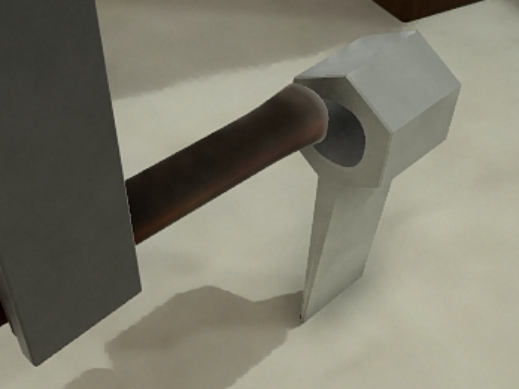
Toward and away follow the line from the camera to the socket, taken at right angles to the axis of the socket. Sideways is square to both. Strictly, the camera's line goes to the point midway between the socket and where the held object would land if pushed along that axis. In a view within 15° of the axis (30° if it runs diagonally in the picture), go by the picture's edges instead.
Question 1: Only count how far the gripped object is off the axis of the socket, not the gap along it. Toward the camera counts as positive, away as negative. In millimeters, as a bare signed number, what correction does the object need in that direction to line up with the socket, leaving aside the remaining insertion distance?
-3.4
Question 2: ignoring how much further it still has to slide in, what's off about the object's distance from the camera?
it's too close
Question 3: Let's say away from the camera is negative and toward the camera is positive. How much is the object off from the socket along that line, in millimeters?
+3.4 mm
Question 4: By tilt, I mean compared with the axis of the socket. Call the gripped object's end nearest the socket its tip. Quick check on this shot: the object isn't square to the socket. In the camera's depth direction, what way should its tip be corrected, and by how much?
Away from the camera, 3°
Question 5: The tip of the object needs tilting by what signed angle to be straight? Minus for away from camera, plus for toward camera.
-3°
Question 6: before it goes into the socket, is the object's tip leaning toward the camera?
yes
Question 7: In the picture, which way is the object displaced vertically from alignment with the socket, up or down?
Up
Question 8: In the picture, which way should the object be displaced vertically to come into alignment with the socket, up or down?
Down
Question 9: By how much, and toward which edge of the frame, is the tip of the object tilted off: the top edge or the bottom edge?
2° toward the bottom edge
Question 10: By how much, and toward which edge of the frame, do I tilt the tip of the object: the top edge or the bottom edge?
2° toward the top edge
